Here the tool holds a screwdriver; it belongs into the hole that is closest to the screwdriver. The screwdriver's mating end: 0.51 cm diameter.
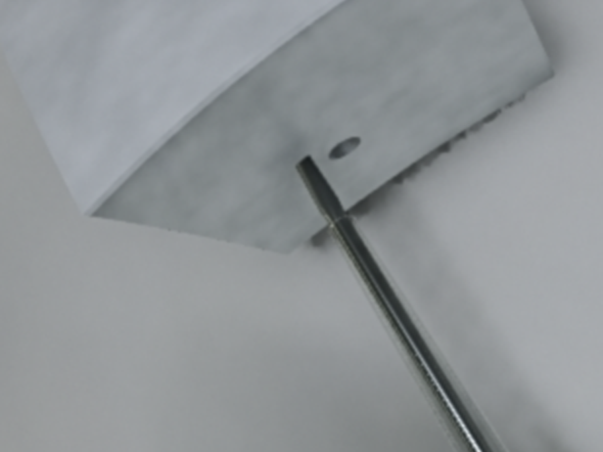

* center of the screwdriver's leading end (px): (302, 160)
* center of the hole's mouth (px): (344, 148)
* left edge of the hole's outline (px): (328, 158)
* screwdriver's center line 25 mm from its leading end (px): (375, 280)
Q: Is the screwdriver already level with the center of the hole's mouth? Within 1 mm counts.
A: yes
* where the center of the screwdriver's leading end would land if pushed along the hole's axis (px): (300, 157)
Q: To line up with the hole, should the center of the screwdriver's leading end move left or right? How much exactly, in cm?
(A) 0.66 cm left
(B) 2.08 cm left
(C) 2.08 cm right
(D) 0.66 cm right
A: D
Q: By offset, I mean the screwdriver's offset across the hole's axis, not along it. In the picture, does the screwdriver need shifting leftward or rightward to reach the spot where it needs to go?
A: It needs shifting rightward.
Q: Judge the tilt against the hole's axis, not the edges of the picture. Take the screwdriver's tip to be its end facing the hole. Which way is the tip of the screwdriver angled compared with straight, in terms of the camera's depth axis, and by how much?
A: Away from the camera, 1.6°
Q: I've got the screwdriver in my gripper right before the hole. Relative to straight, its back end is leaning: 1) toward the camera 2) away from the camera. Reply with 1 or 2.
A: 1
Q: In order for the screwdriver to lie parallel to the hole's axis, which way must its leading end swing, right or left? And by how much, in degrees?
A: 0.2° left
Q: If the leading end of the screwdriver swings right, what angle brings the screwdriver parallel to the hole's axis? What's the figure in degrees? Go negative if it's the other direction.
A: -0.2
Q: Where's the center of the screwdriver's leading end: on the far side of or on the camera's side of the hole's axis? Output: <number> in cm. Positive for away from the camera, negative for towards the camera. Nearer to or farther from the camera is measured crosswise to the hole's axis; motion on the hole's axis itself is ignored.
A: -0.62
